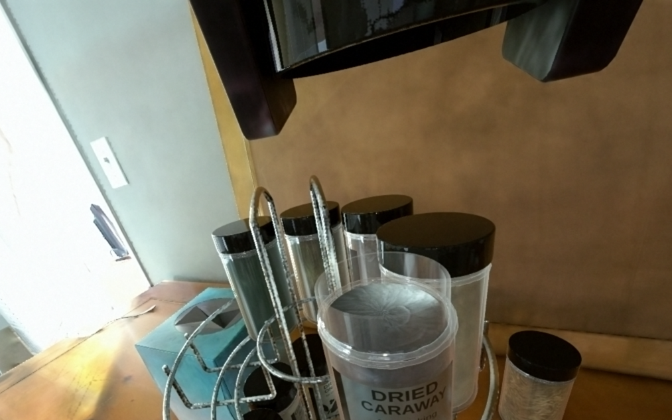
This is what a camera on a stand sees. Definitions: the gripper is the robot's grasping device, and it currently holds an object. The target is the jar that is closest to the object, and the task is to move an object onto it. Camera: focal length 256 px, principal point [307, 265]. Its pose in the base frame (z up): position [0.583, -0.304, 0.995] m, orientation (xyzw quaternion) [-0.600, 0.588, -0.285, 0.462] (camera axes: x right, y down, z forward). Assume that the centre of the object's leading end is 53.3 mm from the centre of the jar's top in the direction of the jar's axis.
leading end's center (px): [389, 50]
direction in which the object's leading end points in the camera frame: [0.20, 0.82, 0.53]
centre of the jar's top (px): [377, 278]
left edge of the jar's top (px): [315, 281]
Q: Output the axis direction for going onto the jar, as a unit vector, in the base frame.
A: [0.00, 0.00, -1.00]
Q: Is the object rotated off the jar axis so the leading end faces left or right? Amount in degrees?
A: 2° left
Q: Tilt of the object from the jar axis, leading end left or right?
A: left
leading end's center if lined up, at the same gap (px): [356, 71]
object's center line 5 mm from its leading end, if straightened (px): [387, 15]
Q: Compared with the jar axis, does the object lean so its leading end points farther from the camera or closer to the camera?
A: farther
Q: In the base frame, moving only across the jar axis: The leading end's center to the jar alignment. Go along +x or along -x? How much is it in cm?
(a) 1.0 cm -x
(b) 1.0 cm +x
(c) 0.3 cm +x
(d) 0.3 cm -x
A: b
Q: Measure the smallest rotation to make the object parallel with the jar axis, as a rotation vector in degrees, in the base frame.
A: [-1, 8, 0]
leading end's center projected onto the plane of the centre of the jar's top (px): [403, 293]
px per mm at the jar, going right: 3.3
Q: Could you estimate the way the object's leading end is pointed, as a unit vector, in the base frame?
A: [0.14, 0.02, -0.99]
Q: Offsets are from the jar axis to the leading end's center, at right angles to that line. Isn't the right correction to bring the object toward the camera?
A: No
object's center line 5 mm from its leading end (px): [388, 13]
